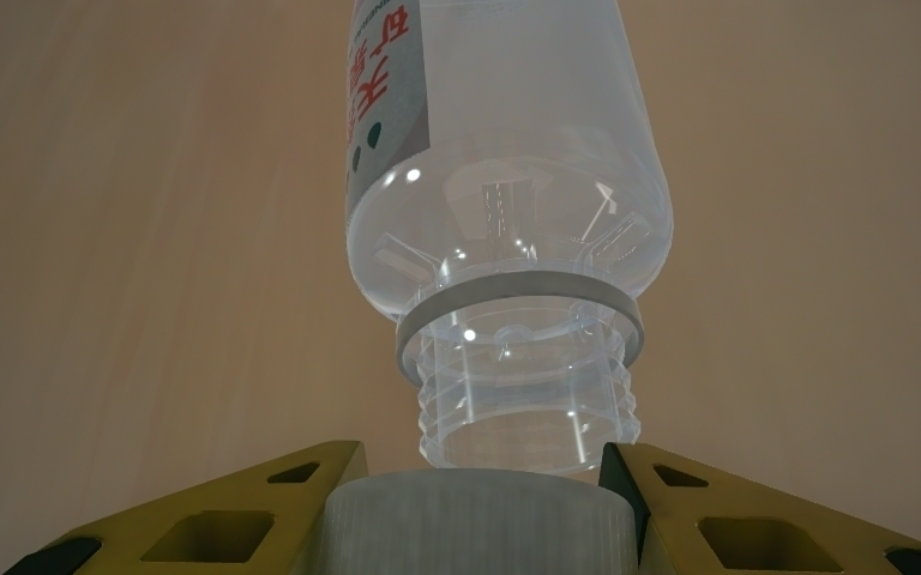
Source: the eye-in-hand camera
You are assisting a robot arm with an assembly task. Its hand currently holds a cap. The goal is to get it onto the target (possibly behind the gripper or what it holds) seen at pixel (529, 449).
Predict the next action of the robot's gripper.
Swing the cap's tail end 5° right, pivoting on its leading end. Move the cap 6.9 mm right and 6.0 mm to the far side. Then push it straight on.
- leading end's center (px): (478, 512)
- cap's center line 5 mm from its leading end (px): (477, 558)
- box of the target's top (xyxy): [419, 405, 641, 482]
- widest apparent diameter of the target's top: 223 px
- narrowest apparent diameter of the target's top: 74 px
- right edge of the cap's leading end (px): (632, 515)
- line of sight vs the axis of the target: 71°
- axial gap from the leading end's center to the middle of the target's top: 9.0 mm
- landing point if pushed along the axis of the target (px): (473, 437)
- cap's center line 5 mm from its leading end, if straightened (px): (481, 558)
